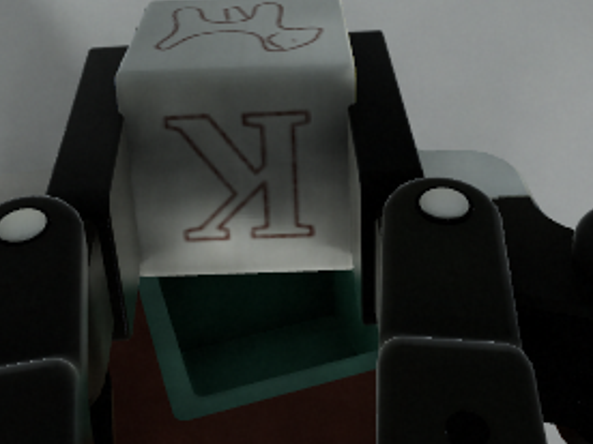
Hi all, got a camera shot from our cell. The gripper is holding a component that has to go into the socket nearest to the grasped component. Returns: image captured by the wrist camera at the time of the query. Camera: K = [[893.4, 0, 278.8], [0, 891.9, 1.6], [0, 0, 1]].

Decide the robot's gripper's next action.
Twist the component 18° anticlockwise, as seen from its tail end. Shift the component 2.5 mm to the right and 2.5 mm nearer to the camera. Then slide it straight in.
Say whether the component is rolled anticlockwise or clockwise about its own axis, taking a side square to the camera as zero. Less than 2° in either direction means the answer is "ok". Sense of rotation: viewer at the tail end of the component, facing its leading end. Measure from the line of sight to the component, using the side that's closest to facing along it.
Clockwise
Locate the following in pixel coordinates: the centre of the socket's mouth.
(272, 301)
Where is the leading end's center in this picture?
(250, 216)
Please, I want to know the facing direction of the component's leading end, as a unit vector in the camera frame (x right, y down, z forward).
[0.04, 0.95, 0.32]
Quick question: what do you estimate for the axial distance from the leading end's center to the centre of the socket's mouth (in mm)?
13.7
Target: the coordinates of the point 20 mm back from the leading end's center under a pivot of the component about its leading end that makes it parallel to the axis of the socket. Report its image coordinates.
(243, 95)
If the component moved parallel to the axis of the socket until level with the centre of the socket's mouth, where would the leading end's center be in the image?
(255, 292)
